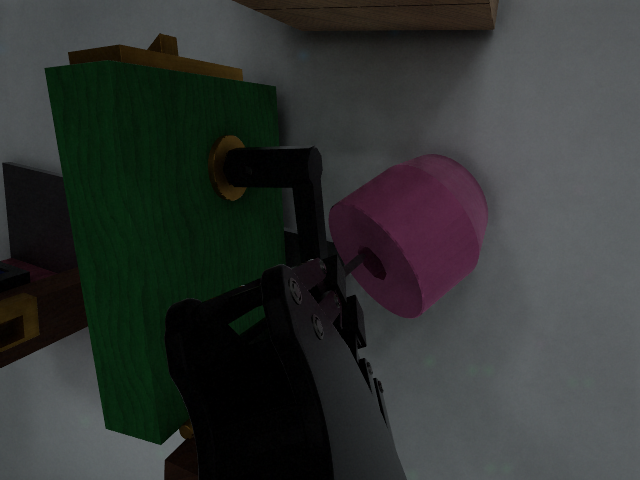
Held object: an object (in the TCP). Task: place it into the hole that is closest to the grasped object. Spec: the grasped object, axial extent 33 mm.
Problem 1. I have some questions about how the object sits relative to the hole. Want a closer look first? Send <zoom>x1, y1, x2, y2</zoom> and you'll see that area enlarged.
<zoom>310, 170, 440, 300</zoom>
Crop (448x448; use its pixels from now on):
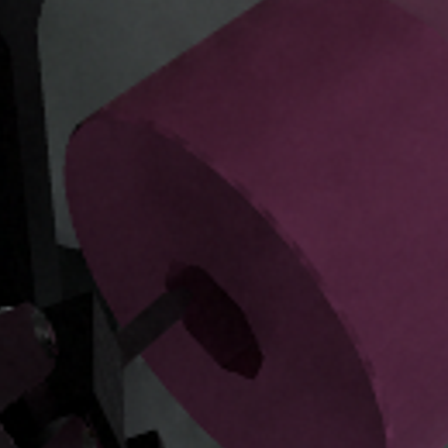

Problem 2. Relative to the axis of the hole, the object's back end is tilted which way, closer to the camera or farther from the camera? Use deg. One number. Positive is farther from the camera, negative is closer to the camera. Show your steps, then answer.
If it were straight, the object would be seen about 67° from end-on
It's seen about 58° from end-on
Its back end leans 67 - 58 = 9° closer to the camera, so its leading end points farther from the camera
Answer: -9

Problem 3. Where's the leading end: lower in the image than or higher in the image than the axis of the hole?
Higher

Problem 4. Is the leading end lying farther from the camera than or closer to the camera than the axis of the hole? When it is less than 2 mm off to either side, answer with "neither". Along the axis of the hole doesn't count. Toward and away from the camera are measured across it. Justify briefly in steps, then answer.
Leading end at [188, 291], hole at [212, 319]
Gap along the axis ≈ 3.3 mm
Pushed straight in, it lands at [211, 274]
Its miss has a component of 26.3 px closer to the camera
Scale that way ≈ 3.5 px/mm
Offset = 26.3 / 3.5 = 7.5 mm
Answer: Closer

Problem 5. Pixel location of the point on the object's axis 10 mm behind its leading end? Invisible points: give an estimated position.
[128, 343]

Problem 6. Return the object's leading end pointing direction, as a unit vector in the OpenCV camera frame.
[0.69, -0.54, 0.48]

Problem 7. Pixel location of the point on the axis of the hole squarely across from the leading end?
[191, 336]
